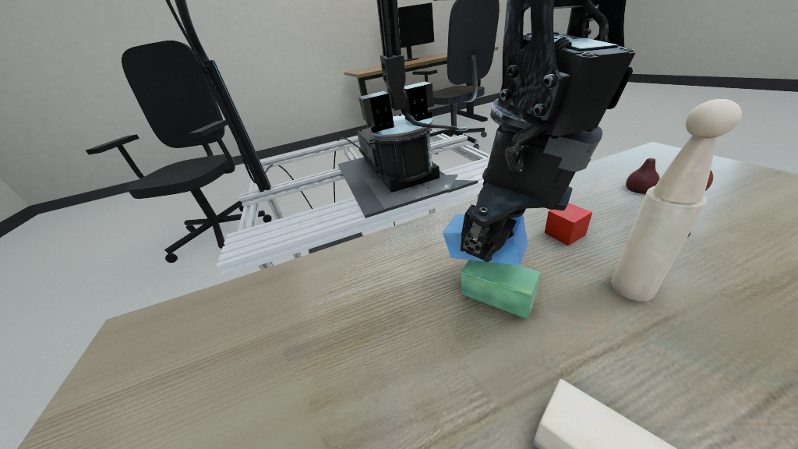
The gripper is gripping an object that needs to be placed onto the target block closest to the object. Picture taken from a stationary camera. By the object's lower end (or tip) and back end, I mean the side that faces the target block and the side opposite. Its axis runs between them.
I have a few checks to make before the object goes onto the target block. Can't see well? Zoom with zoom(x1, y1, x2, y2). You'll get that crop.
zoom(380, 190, 560, 370)
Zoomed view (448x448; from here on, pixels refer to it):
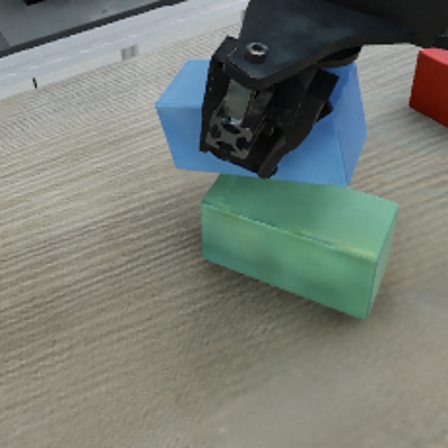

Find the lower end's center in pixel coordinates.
(268, 152)

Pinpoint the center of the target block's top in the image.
(297, 201)

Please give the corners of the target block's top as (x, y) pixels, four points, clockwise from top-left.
(232, 152), (401, 201), (377, 263), (198, 201)

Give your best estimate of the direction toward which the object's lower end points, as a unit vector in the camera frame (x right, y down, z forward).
[0.35, 0.82, 0.46]

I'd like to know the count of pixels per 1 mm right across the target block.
3.2

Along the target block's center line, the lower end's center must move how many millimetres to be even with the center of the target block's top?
14 mm

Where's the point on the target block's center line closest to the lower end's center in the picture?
(299, 170)

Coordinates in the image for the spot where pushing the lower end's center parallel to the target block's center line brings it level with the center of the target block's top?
(267, 182)

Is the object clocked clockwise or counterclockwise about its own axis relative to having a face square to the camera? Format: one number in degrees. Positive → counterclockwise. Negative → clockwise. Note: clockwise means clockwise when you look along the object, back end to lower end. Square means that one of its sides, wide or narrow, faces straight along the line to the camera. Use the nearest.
-28

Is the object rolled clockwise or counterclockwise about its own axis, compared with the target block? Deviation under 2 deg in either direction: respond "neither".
neither

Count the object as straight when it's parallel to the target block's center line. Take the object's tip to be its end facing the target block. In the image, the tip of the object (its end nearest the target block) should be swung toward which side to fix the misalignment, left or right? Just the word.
left

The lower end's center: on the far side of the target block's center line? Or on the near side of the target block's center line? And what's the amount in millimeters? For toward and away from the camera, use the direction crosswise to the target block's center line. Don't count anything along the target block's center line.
8 mm to the far side
